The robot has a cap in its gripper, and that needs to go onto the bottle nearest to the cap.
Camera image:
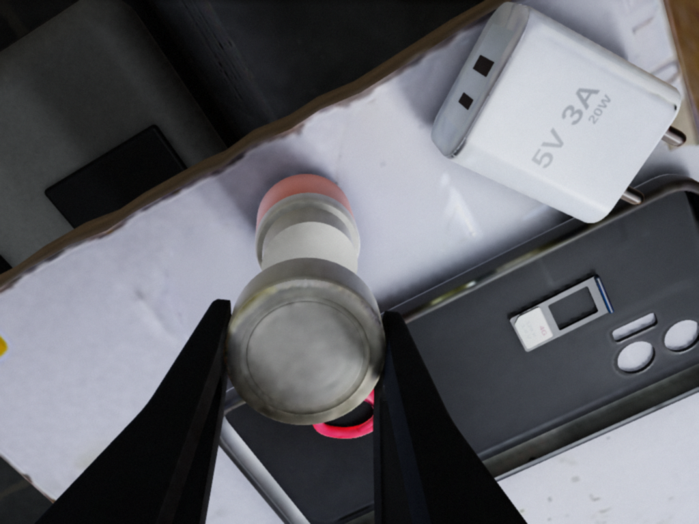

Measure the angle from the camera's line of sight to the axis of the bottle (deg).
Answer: 27°
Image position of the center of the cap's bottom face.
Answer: [306, 329]
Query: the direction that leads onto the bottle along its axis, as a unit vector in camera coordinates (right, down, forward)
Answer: [-0.09, -0.44, 0.89]
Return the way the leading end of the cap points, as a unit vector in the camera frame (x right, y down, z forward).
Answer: [-0.04, -0.35, 0.94]
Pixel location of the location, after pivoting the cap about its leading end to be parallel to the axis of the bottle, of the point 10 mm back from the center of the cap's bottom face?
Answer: [307, 356]
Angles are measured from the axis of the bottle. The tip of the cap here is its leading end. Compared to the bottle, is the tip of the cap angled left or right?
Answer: Right.
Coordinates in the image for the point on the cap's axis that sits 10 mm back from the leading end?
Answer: [304, 352]
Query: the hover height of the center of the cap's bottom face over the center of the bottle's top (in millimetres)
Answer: 28.8 mm
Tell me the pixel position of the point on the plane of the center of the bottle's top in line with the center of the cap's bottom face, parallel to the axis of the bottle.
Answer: [302, 267]
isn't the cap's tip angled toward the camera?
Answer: no
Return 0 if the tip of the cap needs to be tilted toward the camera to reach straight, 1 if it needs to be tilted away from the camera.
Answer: 0
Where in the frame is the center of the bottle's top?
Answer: [310, 267]
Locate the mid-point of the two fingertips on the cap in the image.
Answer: [306, 321]
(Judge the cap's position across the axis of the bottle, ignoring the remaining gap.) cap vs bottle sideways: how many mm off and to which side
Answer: 1.9 mm, left
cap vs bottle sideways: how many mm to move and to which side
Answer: 1.9 mm, right
